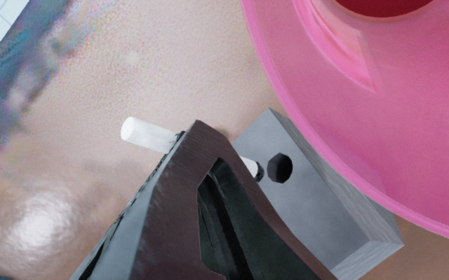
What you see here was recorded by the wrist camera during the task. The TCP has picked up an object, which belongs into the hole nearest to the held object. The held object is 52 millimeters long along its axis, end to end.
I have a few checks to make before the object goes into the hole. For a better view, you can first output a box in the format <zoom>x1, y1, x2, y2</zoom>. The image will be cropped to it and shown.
<zoom>240, 110, 360, 230</zoom>
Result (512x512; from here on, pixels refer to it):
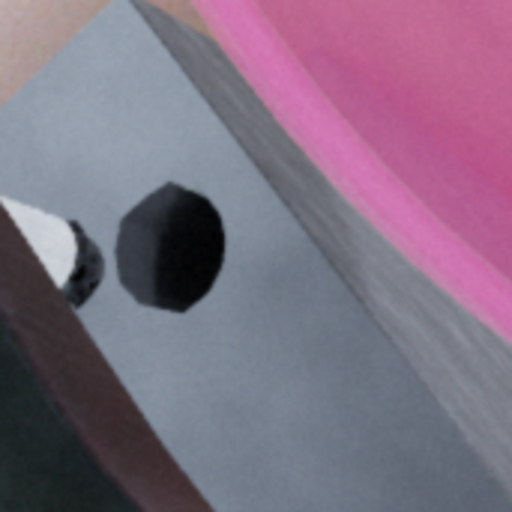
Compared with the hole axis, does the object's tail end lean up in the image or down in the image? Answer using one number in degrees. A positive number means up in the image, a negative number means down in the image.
0
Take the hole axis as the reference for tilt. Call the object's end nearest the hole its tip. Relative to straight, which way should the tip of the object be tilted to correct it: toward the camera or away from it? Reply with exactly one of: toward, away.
away
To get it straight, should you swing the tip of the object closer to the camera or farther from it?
farther
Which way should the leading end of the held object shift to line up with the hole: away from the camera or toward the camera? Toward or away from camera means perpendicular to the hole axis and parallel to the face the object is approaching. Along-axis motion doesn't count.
away
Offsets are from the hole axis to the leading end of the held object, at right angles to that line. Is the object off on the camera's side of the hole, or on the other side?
the camera's side
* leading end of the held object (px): (93, 274)
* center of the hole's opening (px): (172, 247)
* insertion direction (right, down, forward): [0.57, 0.23, 0.79]
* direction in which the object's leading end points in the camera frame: [0.74, 0.28, 0.61]
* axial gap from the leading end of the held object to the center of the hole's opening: 16.0 mm
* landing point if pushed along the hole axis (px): (187, 304)
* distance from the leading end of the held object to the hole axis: 5.3 mm
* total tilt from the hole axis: 14 degrees
